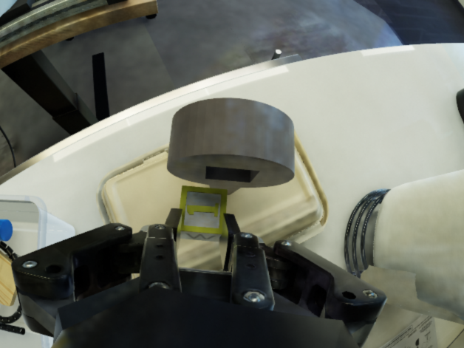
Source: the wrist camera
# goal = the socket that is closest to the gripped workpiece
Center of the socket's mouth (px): [230, 175]
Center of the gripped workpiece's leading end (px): [203, 195]
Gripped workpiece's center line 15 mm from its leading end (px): [202, 216]
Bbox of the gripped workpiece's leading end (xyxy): [182, 185, 227, 203]
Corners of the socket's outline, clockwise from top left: [206, 166], [260, 171], [250, 182], [205, 178]
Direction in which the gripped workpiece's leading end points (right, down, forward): [0.08, -0.96, 0.26]
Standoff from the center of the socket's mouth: 0.0118 m
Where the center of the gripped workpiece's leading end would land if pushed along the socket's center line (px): [205, 178]
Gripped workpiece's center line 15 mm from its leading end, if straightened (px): [202, 216]
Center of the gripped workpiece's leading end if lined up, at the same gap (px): [229, 193]
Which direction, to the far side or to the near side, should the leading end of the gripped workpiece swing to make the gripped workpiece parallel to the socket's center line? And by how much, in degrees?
Near side, 9.8°
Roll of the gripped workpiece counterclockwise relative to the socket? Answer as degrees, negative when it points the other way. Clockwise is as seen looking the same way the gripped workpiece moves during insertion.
-0.9
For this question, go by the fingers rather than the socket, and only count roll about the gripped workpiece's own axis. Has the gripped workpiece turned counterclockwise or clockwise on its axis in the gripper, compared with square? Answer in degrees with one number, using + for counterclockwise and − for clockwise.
1.9
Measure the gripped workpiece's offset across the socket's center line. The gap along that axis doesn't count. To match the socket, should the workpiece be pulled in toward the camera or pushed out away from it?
Pulled in
